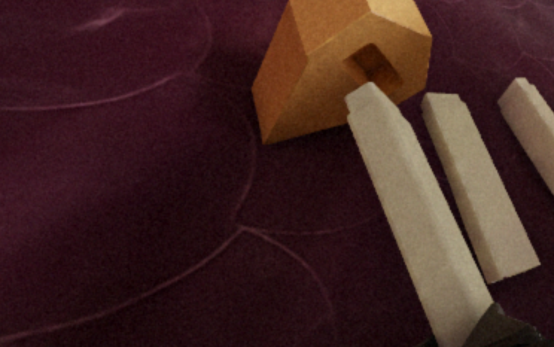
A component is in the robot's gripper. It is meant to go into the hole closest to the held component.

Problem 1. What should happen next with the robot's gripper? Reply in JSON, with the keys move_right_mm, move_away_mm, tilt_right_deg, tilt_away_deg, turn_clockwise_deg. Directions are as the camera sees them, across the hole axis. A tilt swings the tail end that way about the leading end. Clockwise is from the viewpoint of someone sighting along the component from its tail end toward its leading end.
{"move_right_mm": 6.6, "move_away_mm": 6.6, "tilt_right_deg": -2, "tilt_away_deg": -4, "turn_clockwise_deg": -1}
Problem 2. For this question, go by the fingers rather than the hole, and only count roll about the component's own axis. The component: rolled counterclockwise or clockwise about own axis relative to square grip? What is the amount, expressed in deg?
1° clockwise
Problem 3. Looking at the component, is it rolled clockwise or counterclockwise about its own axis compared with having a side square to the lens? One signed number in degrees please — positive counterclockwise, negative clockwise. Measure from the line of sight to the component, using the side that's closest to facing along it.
+16
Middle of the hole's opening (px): [375, 74]
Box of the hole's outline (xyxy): [337, 40, 406, 101]
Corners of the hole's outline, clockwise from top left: [337, 63], [372, 40], [406, 83], [377, 101]
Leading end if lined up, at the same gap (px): [388, 108]
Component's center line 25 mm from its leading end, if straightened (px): [388, 143]
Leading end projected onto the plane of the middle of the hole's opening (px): [360, 70]
